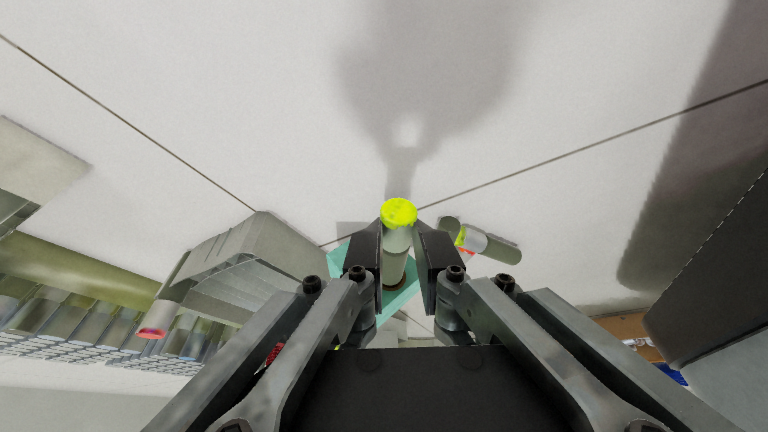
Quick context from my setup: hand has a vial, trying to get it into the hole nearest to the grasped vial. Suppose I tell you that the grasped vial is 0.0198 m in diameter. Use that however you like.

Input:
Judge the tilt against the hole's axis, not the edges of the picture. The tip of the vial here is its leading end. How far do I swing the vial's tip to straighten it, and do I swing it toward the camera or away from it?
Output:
4°, toward the camera
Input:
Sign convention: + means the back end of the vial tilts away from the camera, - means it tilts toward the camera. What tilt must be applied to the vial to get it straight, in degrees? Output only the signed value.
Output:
+4
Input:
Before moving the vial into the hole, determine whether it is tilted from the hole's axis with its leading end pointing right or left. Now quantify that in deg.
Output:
right, 1°
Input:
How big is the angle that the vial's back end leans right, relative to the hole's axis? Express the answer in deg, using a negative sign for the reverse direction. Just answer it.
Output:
-1
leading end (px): [389, 273]
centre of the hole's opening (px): [389, 275]
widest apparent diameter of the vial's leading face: 25 px
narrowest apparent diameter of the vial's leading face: 23 px
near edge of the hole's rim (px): [387, 287]
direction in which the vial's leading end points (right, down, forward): [-0.04, 0.61, 0.79]
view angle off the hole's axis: 28°
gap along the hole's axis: 1.8 mm
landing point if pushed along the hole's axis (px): [389, 275]
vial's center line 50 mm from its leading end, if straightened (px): [397, 235]
